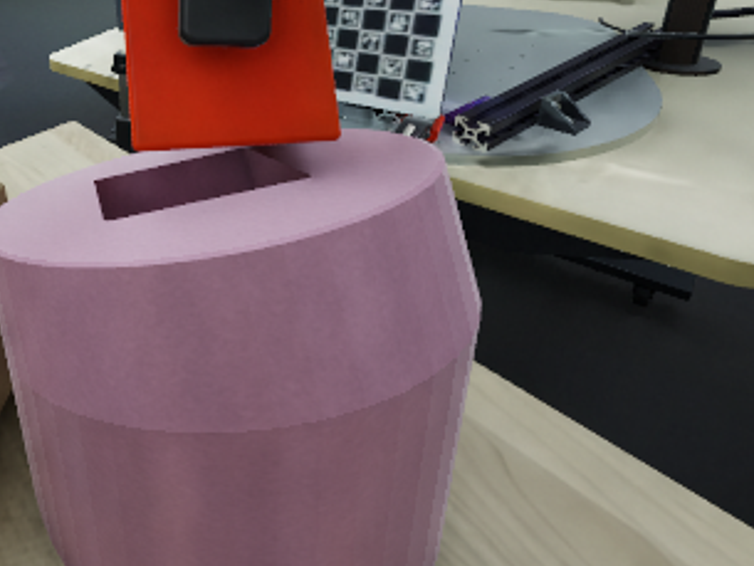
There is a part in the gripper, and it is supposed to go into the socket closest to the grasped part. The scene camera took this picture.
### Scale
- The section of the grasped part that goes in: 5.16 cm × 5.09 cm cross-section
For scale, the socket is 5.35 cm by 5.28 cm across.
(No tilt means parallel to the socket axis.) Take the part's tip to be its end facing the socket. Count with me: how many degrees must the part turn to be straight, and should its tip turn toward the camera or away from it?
7.6 degrees, away from the camera.
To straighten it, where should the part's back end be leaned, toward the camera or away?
It should be leaned toward the camera.
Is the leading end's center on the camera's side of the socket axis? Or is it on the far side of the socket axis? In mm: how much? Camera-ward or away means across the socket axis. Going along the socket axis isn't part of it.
Can't tell exactly from this view: probably between 2.0 mm to the camera's side and 11.0 mm to the far side. I'd look again from closer, or from another side.
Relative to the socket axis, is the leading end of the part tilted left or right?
left
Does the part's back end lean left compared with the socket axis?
no
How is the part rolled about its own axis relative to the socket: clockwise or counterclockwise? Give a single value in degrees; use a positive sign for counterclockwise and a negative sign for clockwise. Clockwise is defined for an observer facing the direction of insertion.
-6.9
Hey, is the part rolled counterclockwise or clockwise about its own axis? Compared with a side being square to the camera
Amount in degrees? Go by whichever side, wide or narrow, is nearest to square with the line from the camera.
counterclockwise, 7.3 degrees
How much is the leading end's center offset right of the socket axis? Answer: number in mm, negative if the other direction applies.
12.5
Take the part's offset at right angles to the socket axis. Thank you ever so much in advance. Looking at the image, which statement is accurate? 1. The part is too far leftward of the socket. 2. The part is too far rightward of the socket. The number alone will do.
2
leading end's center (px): x=220, y=143
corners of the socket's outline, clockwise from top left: x=93, y=180, x=244, y=146, x=314, y=176, x=103, y=222
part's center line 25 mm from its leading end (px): x=212, y=60
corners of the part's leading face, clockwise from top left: x=135, y=145, x=289, y=136, x=344, y=140, x=133, y=152
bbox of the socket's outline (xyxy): [93, 146, 314, 222]
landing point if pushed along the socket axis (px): x=227, y=168
